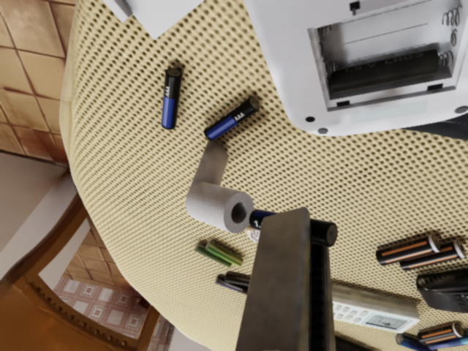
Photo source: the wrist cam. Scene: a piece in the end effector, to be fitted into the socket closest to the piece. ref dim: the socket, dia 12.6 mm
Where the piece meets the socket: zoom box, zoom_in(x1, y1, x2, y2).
zoom_in(200, 160, 300, 260)
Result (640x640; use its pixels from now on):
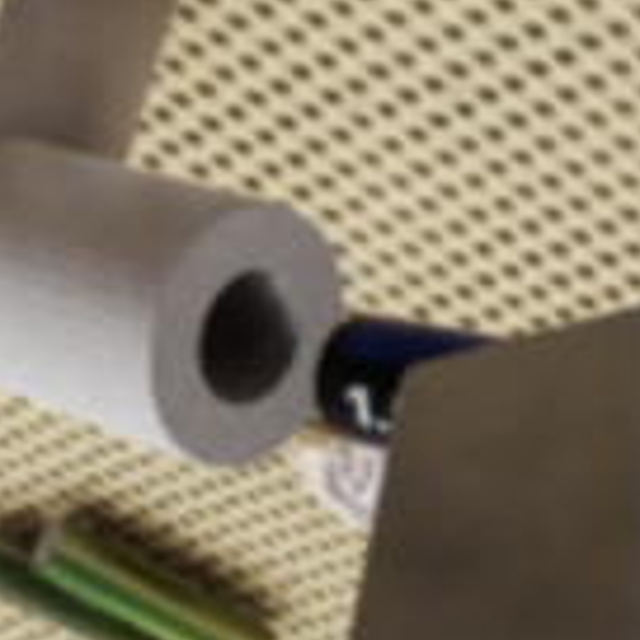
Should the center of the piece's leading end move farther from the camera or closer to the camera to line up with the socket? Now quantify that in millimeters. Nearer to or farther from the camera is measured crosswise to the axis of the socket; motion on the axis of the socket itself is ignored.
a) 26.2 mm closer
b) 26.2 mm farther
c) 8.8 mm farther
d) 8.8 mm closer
c
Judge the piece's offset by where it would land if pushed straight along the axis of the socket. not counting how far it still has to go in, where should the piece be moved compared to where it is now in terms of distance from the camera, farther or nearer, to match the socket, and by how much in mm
farther, 8.8 mm
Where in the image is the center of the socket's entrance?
(251, 337)
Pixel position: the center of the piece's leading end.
(353, 376)
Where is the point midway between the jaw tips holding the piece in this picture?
(612, 474)
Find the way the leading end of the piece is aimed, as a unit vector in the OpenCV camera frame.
[-0.70, -0.06, 0.71]
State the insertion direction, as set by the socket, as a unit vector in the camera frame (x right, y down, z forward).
[-0.68, -0.14, 0.72]
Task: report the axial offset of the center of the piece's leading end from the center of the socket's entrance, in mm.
20.4 mm
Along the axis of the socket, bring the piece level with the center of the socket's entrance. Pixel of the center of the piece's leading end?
(182, 321)
